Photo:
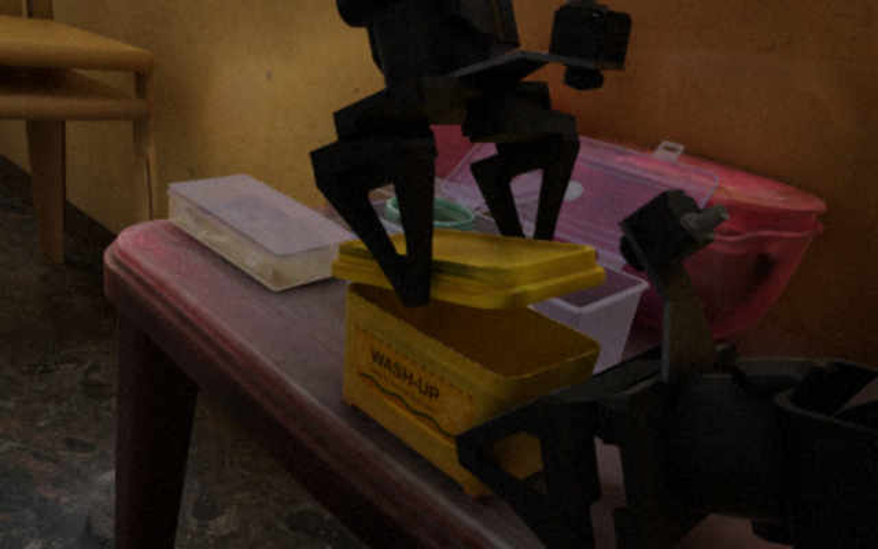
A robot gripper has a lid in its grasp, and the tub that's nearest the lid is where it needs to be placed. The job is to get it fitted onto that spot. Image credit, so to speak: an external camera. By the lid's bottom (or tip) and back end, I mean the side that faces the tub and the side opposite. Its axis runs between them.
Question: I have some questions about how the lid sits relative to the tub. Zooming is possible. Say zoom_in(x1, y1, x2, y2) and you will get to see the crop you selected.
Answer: zoom_in(260, 10, 740, 490)
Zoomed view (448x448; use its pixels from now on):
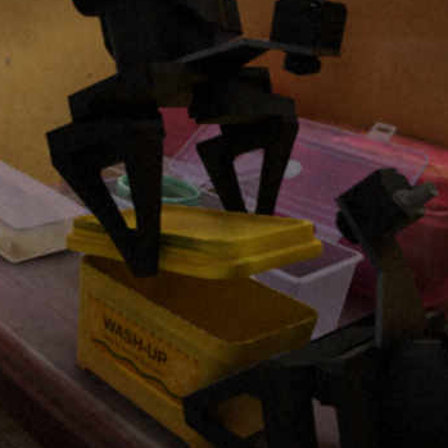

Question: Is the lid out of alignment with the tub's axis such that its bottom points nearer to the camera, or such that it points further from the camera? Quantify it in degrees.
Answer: 7 deg nearer

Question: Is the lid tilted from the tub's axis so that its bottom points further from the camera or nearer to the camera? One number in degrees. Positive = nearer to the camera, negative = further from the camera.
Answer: 7

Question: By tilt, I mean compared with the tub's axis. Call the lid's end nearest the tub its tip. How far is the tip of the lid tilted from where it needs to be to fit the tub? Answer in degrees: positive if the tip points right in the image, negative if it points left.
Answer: +11°

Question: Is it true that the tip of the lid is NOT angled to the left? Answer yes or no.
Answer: yes

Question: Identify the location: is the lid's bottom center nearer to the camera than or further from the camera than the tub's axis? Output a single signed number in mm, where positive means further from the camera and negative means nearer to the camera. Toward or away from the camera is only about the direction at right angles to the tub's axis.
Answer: 3.5

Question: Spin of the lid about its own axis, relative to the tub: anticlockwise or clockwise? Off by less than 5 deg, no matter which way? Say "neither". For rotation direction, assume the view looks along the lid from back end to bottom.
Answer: neither

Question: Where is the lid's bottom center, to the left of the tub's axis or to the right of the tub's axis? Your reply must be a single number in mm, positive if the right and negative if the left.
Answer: -7.6

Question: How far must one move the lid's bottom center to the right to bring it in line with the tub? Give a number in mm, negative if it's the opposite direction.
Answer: 7.6
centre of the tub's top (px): (195,284)
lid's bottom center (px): (188,250)
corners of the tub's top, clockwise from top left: (69,256), (170,239), (329,314), (232,349)
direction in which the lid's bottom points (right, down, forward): [0.02, 0.98, 0.19]
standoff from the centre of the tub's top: 18.5 mm
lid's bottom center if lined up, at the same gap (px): (201,254)
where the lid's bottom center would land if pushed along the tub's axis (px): (183,280)
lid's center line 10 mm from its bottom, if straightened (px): (191,233)
